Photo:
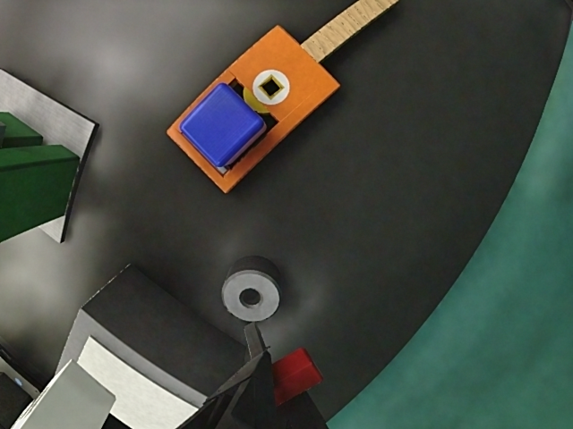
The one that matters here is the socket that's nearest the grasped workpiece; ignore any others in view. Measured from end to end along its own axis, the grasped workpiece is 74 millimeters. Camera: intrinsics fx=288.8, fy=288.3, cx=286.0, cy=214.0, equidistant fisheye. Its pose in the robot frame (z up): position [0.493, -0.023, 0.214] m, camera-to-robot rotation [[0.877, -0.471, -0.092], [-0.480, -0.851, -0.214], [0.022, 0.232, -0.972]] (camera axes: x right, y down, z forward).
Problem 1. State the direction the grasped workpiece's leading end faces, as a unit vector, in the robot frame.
[-0.27, -0.06, -0.96]
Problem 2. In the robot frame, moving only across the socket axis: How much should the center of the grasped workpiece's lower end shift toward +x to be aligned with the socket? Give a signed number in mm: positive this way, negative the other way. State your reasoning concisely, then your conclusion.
Move to the right ≈ -3.5 mm, along [0.78, -0.63, 0.00]
Move further from the camera ≈ -7.2 mm, along [-0.63, -0.78, 0.00]
x: -3.5 × 0.78 + -7.2 × -0.63 = 1.8 mm
Final answer: 1.8
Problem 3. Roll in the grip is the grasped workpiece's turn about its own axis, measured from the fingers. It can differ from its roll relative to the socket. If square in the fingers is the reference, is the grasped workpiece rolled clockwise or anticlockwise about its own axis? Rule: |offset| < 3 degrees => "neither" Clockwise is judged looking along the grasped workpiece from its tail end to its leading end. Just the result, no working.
Clockwise
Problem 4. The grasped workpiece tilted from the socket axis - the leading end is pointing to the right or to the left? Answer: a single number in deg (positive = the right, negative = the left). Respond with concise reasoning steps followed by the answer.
Leading end at (251, 328)
30 mm back along its center line: (258, 350)
If it were straight, that would be at (247, 358)
The difference has a component of 9.3 px to the right
At about 1.79 px/mm, that's 9.3 / 1.79 = 5.2 mm
Its tail end leans asin(5.2 / 30) = 10° that way, so its leading end points to the left
Final answer: -10
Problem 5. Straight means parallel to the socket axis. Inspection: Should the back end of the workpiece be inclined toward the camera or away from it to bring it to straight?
The back end should be inclined 13° away from the camera.
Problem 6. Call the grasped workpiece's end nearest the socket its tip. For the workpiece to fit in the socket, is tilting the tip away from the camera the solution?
No
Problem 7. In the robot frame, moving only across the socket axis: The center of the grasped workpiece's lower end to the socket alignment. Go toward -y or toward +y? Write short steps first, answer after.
Move to the right ≈ -3.5 mm, along [0.78, -0.63, 0.00]
Move further from the camera ≈ -7.2 mm, along [-0.63, -0.78, 0.00]
y: -3.5 × -0.63 + -7.2 × -0.78 = 7.8 mm
Final answer: +y
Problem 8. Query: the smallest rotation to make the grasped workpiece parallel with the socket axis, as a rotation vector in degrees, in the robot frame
[3, -16, 0]
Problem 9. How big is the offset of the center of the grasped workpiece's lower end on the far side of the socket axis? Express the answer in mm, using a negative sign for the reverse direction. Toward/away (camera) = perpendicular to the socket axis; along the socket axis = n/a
7.2
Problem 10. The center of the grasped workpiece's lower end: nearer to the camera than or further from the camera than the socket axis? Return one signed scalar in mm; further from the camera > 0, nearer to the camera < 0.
7.2
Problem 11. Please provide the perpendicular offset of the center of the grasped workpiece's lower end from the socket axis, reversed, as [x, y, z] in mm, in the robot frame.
[1.9, 7.8, 0.0]
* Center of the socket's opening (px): (251, 298)
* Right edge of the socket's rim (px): (262, 300)
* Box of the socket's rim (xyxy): [239, 288, 262, 308]
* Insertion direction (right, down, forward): [-0.02, -0.23, 0.97]
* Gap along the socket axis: 26.1 mm
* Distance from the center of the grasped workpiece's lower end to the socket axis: 8.1 mm
